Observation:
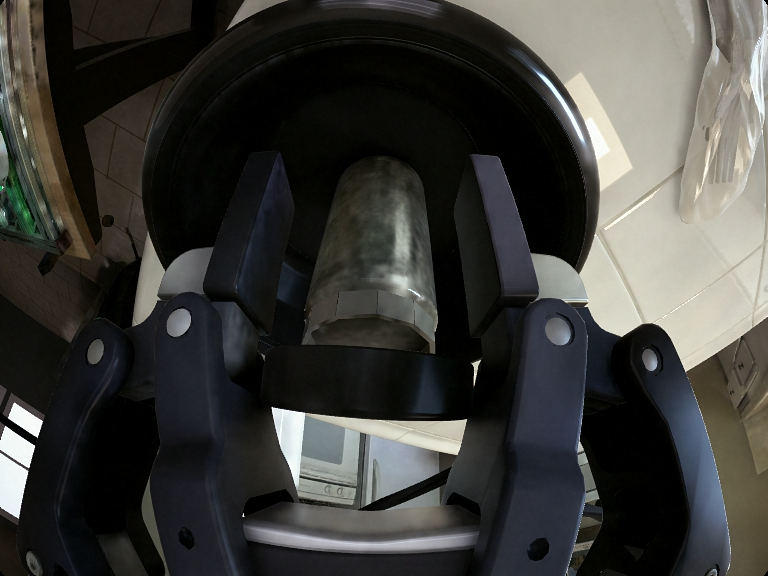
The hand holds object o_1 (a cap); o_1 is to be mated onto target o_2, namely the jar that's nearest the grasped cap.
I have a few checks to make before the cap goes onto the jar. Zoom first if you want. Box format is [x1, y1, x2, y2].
[160, 70, 600, 510]
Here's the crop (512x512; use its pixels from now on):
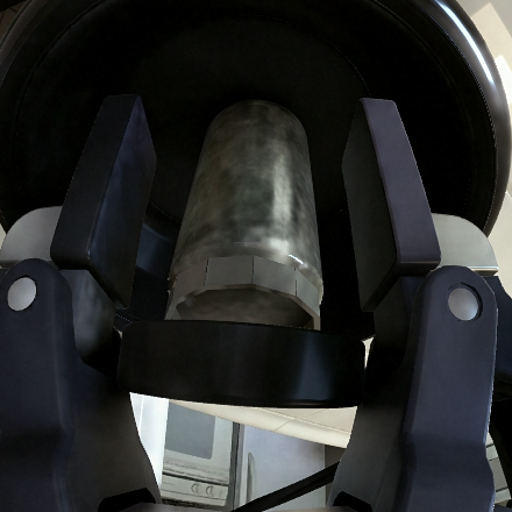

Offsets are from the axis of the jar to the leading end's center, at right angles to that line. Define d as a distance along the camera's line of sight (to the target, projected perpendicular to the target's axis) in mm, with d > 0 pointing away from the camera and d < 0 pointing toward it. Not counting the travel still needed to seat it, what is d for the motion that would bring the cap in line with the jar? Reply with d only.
18

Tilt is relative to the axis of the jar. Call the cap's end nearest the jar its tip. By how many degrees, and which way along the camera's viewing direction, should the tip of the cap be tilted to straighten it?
22° away from the camera

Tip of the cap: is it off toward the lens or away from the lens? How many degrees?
Toward the lens, 22°

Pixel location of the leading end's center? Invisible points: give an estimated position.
(243, 342)

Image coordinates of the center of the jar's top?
(242, 332)

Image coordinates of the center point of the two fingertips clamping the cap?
(248, 121)

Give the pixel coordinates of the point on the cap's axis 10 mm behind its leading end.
(239, 396)

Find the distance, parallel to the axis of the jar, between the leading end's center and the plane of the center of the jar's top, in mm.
13 mm

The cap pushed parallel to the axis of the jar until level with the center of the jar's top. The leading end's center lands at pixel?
(246, 288)

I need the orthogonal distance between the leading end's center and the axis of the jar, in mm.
18 mm
